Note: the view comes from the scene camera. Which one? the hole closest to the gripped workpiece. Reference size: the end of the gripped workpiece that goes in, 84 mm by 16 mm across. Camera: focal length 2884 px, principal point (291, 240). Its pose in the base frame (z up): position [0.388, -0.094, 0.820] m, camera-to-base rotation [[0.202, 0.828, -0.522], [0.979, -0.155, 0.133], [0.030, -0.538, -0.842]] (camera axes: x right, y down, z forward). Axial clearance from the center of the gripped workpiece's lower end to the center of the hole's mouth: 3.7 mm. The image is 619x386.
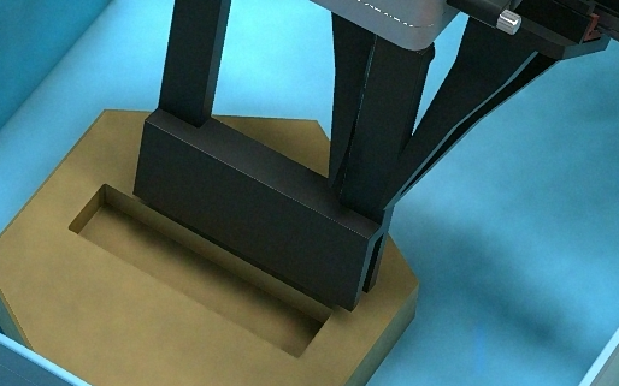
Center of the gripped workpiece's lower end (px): (252, 239)
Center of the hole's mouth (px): (199, 269)
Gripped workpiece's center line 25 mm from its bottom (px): (263, 185)
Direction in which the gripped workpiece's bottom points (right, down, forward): [-0.15, 0.69, 0.71]
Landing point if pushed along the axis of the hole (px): (252, 245)
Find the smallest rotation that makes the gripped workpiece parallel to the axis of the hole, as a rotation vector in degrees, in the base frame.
[9, 10, 0]
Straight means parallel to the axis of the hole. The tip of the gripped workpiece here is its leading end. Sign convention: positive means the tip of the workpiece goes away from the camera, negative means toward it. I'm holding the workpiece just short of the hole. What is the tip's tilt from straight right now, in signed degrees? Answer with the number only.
-12
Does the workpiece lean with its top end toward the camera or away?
away
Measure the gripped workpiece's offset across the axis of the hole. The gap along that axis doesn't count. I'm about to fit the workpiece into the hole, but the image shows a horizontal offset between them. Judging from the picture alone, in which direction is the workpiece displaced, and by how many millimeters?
Right, 17 mm.
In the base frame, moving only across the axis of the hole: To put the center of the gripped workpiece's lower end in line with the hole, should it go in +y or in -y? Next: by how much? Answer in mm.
19 mm -y
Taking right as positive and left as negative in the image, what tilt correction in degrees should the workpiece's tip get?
7°
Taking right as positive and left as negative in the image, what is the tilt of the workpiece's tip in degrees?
-7°
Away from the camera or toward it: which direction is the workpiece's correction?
Toward the camera.
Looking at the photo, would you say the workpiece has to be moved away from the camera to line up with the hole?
No
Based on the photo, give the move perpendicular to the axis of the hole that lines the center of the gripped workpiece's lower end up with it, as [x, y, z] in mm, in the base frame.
[5.6, -18.7, 0.0]
